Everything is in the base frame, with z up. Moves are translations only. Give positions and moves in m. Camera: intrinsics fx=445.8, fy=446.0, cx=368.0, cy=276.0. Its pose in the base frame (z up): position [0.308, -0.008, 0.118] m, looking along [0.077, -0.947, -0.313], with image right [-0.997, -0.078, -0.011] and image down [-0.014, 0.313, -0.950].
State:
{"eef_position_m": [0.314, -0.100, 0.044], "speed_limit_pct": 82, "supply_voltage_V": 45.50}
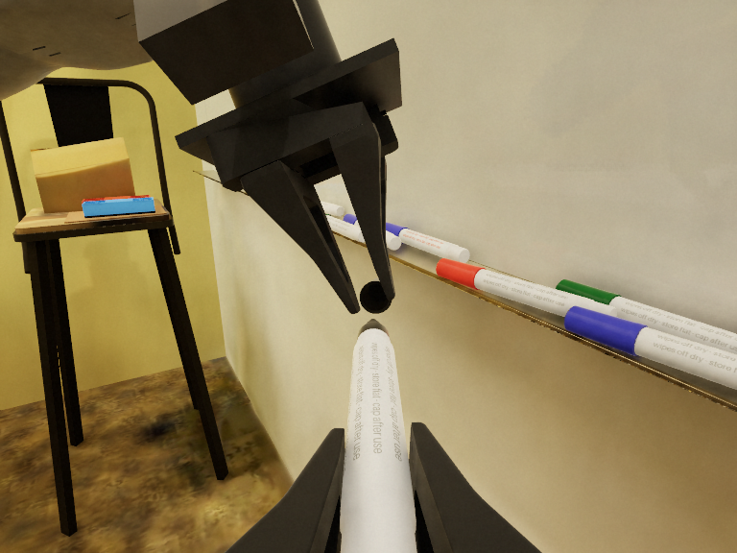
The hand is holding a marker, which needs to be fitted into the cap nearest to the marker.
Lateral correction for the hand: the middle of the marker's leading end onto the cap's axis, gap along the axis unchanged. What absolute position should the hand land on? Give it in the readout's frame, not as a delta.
[0.315, -0.102, 0.051]
